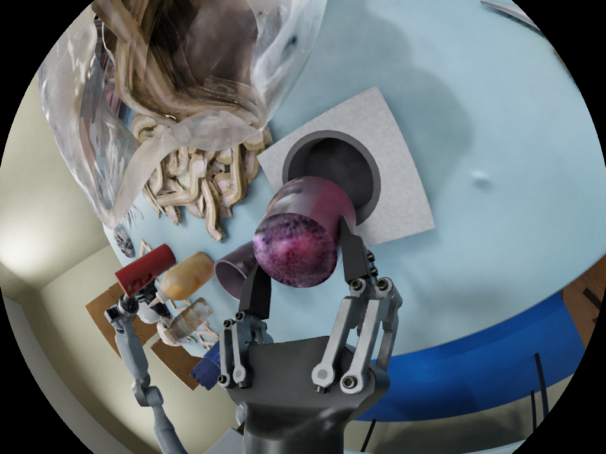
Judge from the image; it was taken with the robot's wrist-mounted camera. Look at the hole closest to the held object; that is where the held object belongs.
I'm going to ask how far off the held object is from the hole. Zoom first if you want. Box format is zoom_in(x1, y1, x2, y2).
zoom_in(200, 90, 400, 290)
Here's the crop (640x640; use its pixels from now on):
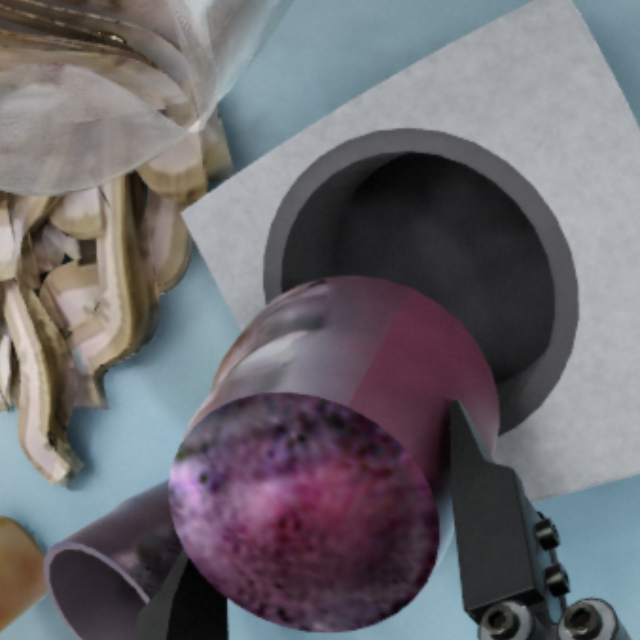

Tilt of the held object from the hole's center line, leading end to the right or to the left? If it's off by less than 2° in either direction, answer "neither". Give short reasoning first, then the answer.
Leading end at (357, 414)
50 mm back along its center line: (311, 500)
If it were straight, that would be at (270, 496)
The difference has a component of 40.3 px to the right
At about 3.92 px/mm, that's 40.3 / 3.92 = 10.3 mm
Its back end leans asin(10.3 / 50) = 12° that way, so its leading end points to the left
So: left

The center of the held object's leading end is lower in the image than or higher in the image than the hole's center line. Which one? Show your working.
Leading end at (357, 414), hole at (408, 297)
Gap along the axis ≈ 15.9 mm
Pushed straight in, it lands at (377, 395)
Its miss has a component of 102.0 px toward the bottom of the picture
Scale that way ≈ 3.13 px/mm
Offset = 102.0 / 3.13 = 32.6 mm
So: lower
